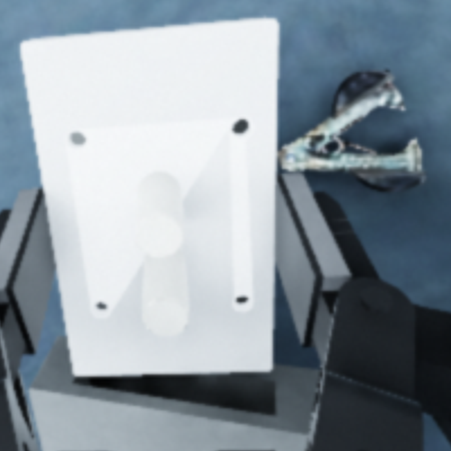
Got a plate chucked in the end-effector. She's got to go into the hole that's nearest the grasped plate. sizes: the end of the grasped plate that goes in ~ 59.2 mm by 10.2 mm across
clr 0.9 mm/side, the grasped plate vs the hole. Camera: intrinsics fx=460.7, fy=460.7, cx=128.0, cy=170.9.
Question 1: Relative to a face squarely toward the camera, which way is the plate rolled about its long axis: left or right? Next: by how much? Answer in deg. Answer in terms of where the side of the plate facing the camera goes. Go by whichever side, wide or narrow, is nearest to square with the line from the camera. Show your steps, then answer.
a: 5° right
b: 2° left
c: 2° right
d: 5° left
Across its leading end, its midline runs from [76, 364] to [268, 359]
Square to the camera, that would run from [76, 366] to [268, 357]
So it's rolled about 2° left
Answer: b
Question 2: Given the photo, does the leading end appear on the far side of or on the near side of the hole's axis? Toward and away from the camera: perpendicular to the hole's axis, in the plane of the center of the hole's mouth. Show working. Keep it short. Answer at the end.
Leading end at [170, 362], hole at [172, 382]
Gap along the axis ≈ 4.3 mm
Pushed straight in, it lands at [171, 372]
Its miss has a component of 9.9 px to the far side
Scale that way ≈ 2.62 px/mm
Offset = 9.9 / 2.62 = 3.8 mm
Answer: Far side
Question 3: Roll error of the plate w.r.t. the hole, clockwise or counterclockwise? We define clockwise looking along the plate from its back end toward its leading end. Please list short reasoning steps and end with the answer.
Across its leading end, its midline runs from [76, 364] to [268, 359]
Matched to the hole, that would run from [81, 351] to [271, 374]
So it's rolled about 12° counterclockwise
Answer: Counterclockwise
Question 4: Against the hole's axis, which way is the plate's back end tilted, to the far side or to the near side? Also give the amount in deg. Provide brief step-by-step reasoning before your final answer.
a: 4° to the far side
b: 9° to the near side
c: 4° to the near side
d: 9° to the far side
Leading end at [170, 362]
50 mm back along its center line: [160, 215]
If it were straight, that would be at [161, 220]
The difference has a component of 5.6 px to the far side
At about 1.82 px/mm, that's 5.6 / 1.82 = 3.1 mm
Its back end leans asin(3.1 / 50) = 4° that way, so its leading end points to the near side
Answer: a
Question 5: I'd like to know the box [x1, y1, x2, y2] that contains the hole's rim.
[71, 354, 277, 416]
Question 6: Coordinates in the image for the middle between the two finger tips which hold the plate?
[159, 212]
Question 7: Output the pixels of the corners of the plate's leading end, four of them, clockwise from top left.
[79, 353], [265, 347], [272, 372], [73, 377]
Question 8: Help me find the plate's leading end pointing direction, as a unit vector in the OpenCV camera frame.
[0.09, 0.94, 0.33]
